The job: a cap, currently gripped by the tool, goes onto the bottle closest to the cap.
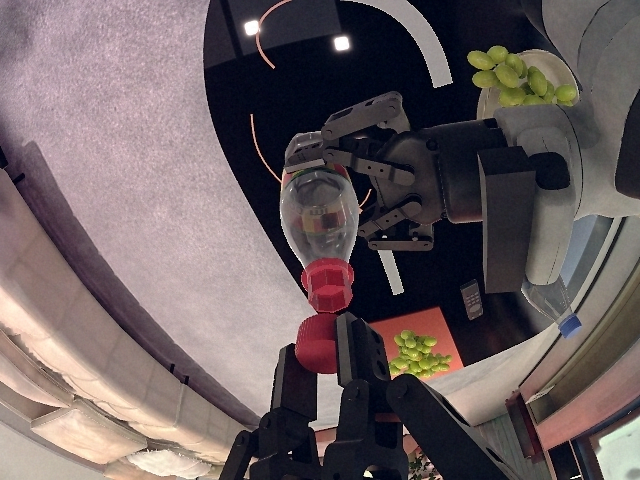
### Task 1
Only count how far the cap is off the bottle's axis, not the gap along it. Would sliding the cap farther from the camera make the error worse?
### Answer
Yes
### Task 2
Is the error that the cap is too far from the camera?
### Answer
Yes
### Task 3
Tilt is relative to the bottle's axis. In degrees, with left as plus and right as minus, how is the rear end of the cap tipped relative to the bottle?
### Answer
+7.4°
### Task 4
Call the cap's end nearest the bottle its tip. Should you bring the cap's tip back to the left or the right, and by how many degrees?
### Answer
The left, 7.4°
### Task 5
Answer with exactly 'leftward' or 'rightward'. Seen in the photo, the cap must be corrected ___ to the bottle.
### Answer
rightward
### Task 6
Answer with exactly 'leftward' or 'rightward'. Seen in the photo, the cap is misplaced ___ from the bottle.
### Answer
leftward
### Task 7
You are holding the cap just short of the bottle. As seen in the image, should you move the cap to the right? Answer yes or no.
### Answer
Yes
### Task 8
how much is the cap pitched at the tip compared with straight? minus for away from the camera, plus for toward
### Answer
-10.6°
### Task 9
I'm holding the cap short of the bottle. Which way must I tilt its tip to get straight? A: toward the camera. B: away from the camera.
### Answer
A
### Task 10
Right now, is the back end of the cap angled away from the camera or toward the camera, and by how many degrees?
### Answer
Toward the camera, 10.6 degrees
